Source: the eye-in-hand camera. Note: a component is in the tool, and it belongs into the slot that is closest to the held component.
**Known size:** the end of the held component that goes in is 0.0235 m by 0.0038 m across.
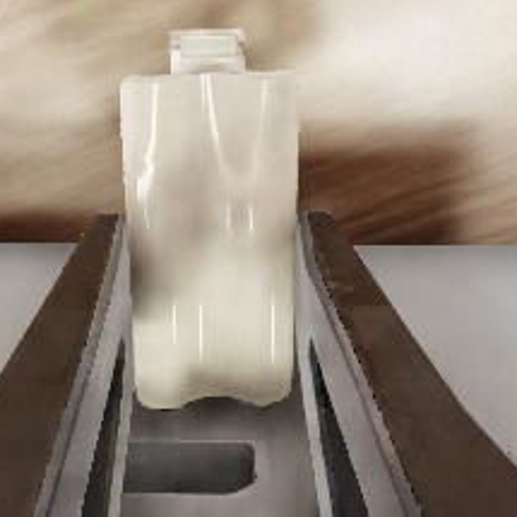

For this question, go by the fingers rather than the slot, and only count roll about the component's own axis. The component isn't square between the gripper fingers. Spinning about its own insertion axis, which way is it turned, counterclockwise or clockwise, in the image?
counterclockwise
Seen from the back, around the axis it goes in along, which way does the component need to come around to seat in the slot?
Clockwise
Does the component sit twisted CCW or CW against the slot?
It sits twisted 4° CCW.
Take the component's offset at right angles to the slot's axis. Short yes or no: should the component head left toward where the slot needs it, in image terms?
Yes
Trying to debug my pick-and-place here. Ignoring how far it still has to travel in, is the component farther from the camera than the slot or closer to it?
Farther
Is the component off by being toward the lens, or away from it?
Away from the lens, 6 mm.
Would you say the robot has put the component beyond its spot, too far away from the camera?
Yes
